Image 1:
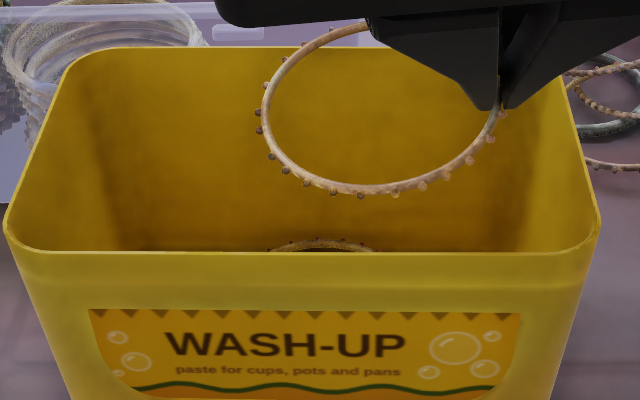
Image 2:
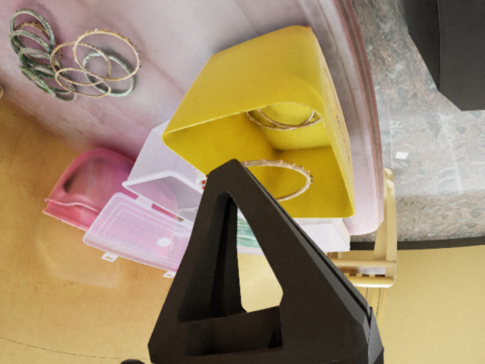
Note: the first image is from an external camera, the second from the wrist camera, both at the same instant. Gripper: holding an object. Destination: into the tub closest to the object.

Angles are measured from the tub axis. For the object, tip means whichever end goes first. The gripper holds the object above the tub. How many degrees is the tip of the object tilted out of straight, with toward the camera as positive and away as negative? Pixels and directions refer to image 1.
-11°

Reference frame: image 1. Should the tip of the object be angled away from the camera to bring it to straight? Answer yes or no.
no

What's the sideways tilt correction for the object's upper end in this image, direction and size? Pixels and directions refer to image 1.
Right, 7°

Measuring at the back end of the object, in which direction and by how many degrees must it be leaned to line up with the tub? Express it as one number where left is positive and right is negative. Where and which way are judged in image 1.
-7°

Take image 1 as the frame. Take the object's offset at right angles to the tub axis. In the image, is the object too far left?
No

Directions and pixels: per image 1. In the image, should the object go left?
Yes

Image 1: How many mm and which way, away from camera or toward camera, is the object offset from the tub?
1.5 mm away from the camera.

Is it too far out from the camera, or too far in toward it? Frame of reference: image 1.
Too far out from the camera, 1.5 mm.

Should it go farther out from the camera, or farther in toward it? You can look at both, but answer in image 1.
Farther in toward the camera, 1.5 mm.
